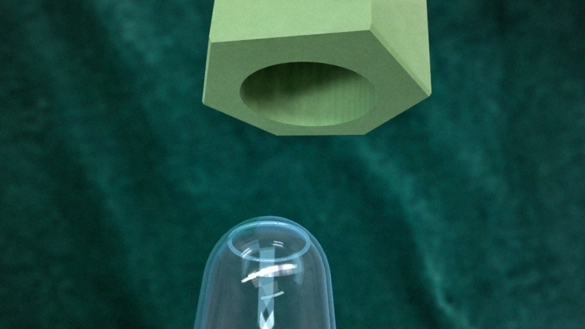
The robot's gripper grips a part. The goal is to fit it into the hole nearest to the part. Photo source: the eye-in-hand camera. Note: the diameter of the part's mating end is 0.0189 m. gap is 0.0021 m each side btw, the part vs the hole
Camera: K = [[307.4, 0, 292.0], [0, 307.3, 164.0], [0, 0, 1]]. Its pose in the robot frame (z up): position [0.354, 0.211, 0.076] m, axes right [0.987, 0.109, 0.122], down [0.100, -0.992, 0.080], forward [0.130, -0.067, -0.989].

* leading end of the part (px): (269, 224)

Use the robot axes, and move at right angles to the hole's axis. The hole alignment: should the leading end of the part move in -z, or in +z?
+z

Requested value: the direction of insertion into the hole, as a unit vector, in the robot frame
[0.00, 0.95, -0.32]

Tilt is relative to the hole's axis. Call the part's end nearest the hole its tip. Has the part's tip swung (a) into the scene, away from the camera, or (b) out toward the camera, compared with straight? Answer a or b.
a

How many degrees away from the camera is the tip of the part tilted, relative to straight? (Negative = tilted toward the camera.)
27°
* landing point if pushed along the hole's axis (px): (279, 112)
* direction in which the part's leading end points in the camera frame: [-0.01, -0.75, 0.66]
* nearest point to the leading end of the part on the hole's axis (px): (300, 224)
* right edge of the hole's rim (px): (374, 105)

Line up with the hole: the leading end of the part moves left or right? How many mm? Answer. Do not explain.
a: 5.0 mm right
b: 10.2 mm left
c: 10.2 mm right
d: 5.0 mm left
a

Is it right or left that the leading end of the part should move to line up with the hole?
right

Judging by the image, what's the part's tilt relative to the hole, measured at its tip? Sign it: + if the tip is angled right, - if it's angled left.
-3°

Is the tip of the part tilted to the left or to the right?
The tip is tilted to the left.

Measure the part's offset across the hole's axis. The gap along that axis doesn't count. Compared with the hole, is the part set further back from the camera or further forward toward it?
Further back
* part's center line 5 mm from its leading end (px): (268, 251)
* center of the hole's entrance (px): (307, 100)

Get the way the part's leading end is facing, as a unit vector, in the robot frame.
[0.00, 0.70, -0.72]

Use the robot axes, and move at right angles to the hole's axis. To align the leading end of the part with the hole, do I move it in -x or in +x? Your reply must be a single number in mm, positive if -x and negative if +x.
-4.3
